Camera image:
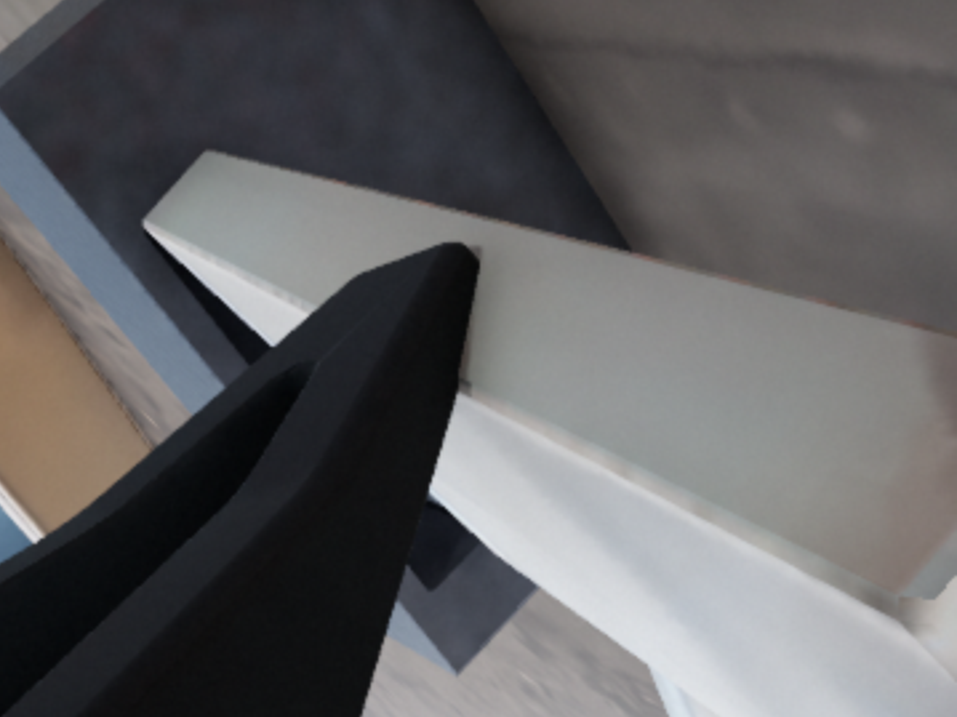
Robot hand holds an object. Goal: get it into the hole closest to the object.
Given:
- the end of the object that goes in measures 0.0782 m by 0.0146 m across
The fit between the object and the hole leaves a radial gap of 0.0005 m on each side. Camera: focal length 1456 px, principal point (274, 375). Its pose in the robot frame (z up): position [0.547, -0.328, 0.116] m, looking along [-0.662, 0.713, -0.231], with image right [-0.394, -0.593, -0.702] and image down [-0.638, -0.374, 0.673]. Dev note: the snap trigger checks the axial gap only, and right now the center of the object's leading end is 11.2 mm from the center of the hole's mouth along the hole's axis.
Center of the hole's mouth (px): (330, 390)
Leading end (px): (358, 360)
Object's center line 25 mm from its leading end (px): (422, 396)
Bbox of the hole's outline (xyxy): [140, 161, 493, 594]
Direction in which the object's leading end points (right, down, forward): [-0.29, -0.20, 0.94]
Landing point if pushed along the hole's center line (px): (324, 352)
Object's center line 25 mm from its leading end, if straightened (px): (446, 383)
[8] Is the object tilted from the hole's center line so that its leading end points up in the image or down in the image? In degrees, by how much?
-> 6 degrees up
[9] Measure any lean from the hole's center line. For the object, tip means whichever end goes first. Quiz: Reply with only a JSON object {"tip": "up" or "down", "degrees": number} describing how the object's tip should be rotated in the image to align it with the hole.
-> {"tip": "down", "degrees": 6}
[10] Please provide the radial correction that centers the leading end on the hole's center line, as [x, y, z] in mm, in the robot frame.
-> [-5.1, -1.8, 3.1]
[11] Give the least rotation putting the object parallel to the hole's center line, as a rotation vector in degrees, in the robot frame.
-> [8, 3, -2]
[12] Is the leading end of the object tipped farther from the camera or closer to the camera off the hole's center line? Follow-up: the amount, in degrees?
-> 7 degrees farther
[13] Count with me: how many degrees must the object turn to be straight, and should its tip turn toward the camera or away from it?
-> 7 degrees, toward the camera.
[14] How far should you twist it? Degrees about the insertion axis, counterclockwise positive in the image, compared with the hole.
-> -8
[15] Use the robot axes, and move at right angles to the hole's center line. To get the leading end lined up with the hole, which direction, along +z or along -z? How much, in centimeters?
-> 0.31 cm +z
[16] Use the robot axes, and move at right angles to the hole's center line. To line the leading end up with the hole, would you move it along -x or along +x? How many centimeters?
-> 0.51 cm -x
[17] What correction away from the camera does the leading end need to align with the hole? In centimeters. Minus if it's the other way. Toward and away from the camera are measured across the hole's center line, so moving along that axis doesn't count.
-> 0.28
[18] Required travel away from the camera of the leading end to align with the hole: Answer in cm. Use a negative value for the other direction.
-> 0.28
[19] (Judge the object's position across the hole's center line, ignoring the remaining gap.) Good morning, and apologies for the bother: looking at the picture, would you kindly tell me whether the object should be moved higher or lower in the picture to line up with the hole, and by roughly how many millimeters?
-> Lower, by 5.5 mm
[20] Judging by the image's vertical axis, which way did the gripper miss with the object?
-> Up
